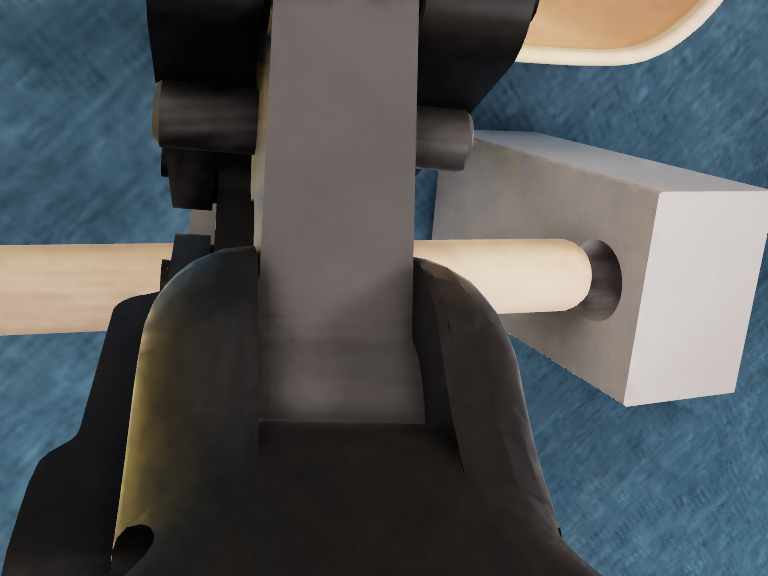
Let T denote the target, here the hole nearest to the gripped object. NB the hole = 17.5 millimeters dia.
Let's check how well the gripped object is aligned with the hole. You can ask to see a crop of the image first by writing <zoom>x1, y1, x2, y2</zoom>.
<zoom>470, 150, 690, 370</zoom>
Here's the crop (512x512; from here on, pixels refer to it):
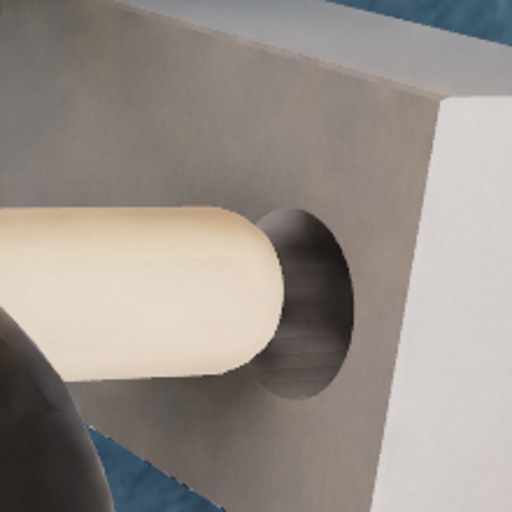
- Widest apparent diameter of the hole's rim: 192 px
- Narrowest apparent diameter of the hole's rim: 122 px
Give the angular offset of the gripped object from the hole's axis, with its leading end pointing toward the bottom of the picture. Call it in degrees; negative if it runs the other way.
+1.2
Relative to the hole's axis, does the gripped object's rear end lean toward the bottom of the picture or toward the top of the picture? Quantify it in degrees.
Up, 1.2°
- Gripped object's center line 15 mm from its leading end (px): (113, 293)
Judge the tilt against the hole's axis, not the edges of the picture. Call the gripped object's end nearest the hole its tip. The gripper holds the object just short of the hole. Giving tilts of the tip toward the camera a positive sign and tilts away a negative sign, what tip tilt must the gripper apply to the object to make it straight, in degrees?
-1.8°
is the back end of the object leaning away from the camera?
yes
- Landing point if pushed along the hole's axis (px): (286, 287)
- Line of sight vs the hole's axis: 51.8°
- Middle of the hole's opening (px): (290, 304)
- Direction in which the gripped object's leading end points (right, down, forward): [0.92, -0.03, 0.39]
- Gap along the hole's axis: 3.4 mm
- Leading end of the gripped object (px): (256, 289)
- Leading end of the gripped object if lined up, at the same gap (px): (260, 305)
